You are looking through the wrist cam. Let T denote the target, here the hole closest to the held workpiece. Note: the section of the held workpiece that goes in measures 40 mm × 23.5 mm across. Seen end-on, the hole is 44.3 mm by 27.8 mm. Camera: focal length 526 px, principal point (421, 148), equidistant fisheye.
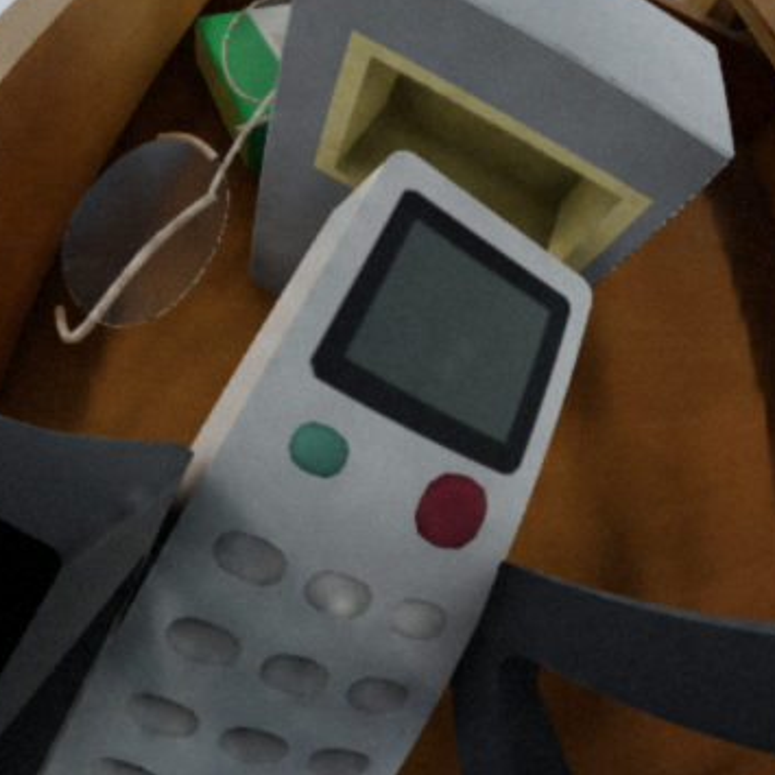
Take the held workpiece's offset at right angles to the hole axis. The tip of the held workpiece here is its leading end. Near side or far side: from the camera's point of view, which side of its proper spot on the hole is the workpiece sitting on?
Far side
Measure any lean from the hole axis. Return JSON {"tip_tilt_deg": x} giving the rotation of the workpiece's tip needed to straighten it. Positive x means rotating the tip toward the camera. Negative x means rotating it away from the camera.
{"tip_tilt_deg": -8}
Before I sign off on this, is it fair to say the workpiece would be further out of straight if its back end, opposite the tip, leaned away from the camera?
Yes
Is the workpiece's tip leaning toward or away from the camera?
It's leaning toward the camera.
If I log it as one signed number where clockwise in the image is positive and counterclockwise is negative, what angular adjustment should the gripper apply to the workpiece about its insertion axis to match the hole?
-14°
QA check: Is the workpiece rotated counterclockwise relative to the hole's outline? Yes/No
No
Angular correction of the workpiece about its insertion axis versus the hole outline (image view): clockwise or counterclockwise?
counterclockwise
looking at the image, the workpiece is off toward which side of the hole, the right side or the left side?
the right side
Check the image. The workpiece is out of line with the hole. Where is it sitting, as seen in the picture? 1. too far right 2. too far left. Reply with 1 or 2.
1
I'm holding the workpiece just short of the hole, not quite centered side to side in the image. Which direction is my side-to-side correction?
Leftward.
